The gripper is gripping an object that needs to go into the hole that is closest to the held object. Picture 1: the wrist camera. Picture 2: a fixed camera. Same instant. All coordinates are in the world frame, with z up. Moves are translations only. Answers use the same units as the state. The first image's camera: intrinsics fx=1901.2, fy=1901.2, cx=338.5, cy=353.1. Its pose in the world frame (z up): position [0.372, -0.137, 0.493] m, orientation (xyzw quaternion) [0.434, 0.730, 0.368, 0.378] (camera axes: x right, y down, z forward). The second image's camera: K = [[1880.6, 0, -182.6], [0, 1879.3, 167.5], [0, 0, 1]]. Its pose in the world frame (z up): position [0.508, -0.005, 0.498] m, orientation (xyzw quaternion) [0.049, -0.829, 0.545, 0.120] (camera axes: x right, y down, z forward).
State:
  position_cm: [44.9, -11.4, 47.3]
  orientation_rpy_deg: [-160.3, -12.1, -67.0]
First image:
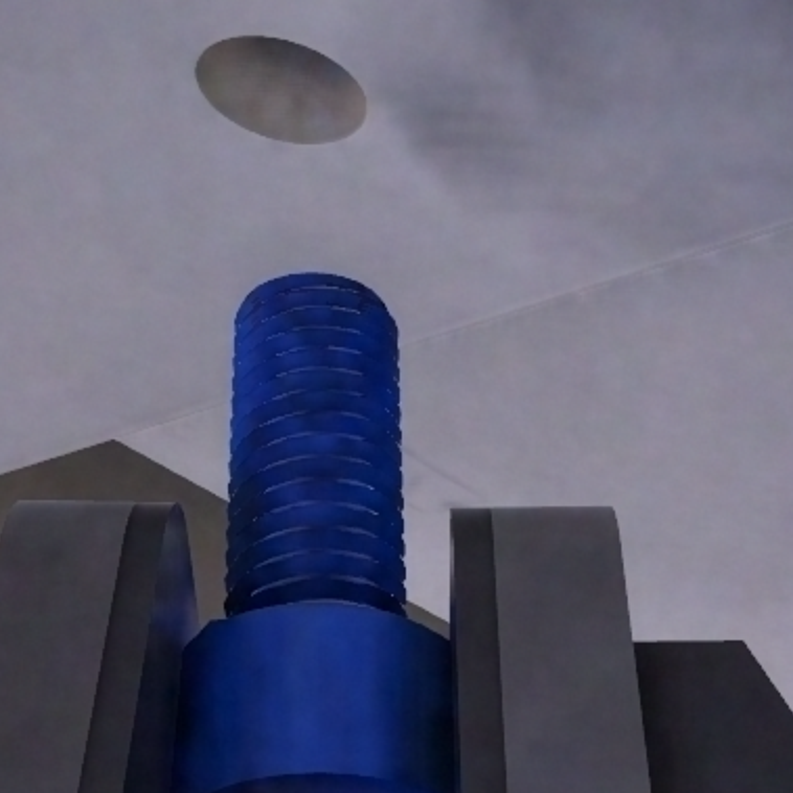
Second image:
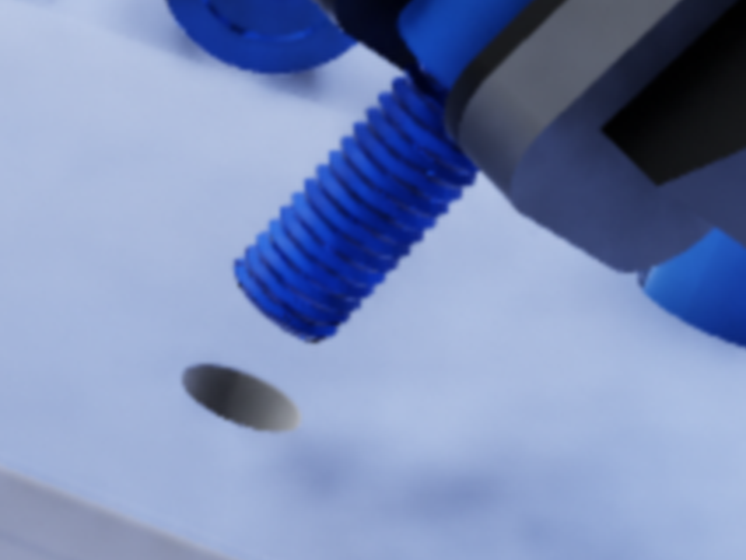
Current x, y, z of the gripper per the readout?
[44.9, -11.4, 47.3]
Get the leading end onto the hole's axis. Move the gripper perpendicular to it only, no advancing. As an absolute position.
[44.6, -12.0, 47.3]
